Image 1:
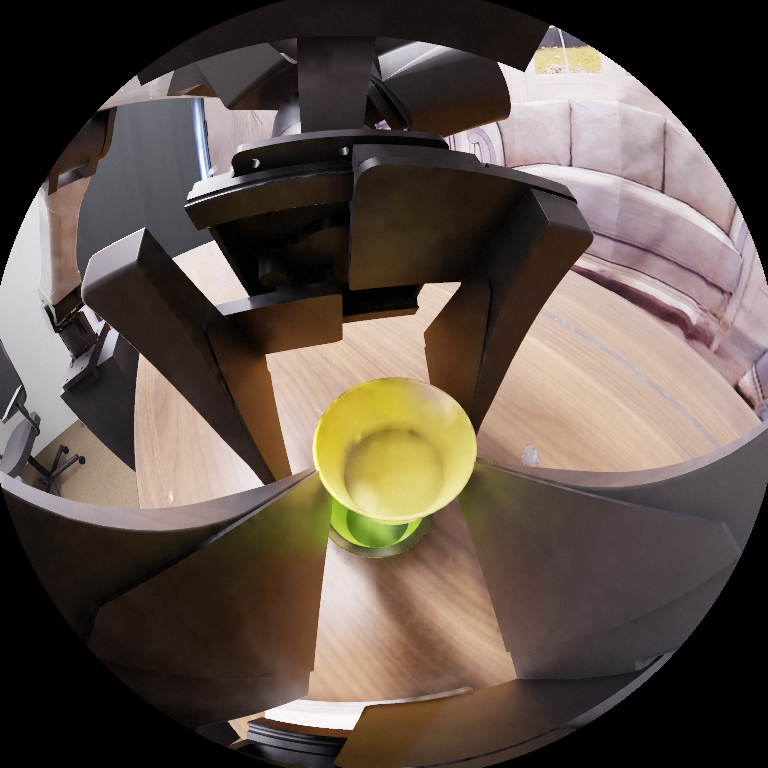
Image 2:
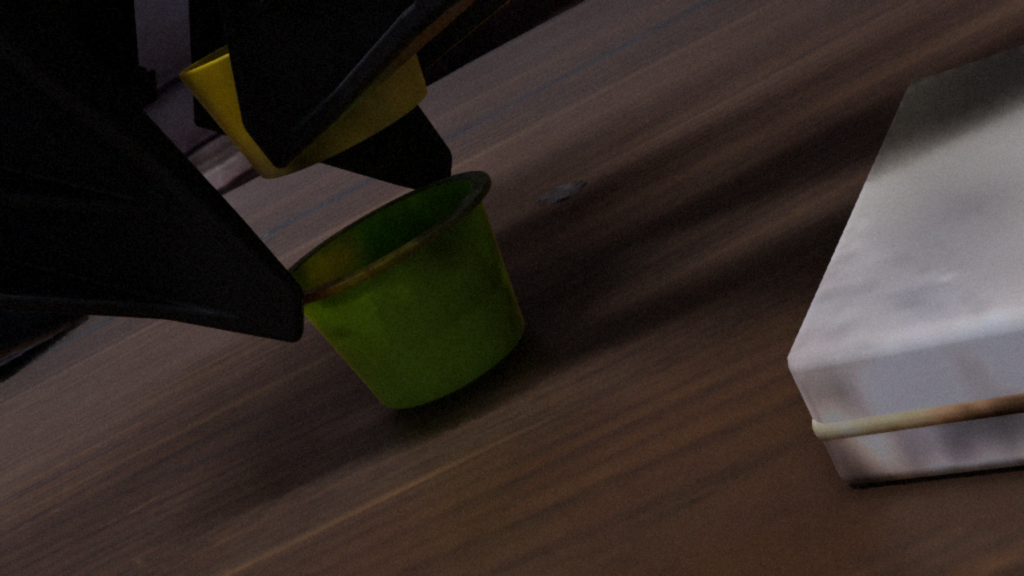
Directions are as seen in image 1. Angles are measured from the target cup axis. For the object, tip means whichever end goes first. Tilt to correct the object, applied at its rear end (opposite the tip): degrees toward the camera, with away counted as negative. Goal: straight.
-2.9°
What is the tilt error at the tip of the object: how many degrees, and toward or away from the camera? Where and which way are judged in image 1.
2.9° away from the camera
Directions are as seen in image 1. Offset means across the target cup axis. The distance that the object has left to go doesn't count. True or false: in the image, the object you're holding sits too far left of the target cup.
False
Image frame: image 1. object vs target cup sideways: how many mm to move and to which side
8.6 mm, left
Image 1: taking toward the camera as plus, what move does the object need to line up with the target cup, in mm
+2.4 mm
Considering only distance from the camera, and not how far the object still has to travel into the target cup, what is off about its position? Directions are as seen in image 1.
It is too far from the camera
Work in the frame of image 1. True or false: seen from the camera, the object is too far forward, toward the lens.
False
